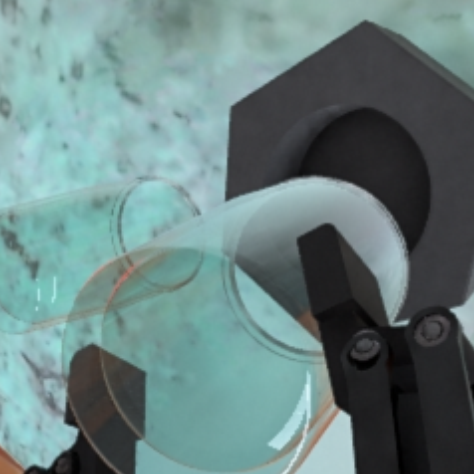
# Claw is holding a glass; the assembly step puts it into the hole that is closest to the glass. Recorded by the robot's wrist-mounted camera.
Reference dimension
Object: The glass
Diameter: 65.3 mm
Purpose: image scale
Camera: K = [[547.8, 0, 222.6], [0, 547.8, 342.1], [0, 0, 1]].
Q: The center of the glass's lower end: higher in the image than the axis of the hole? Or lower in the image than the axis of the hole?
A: Lower

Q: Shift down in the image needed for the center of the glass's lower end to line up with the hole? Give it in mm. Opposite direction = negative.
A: -20.5

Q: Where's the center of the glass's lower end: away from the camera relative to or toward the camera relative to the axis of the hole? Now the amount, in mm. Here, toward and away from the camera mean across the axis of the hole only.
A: Away, 7.8 mm

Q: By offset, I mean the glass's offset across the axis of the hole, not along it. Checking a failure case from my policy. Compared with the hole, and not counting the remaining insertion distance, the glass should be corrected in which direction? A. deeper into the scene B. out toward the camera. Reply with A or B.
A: B

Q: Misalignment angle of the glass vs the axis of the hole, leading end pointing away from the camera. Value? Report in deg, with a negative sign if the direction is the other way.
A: 10.7

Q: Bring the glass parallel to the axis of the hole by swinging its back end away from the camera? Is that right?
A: Yes
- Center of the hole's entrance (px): (339, 200)
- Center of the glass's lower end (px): (314, 271)
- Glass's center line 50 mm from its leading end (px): (272, 306)
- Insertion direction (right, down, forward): [0.54, -0.31, 0.78]
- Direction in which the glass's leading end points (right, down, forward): [0.37, -0.31, 0.87]
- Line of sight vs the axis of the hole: 22.3 degrees
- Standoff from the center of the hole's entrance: 24.8 mm
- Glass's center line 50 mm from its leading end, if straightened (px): (241, 308)
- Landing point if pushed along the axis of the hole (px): (340, 257)
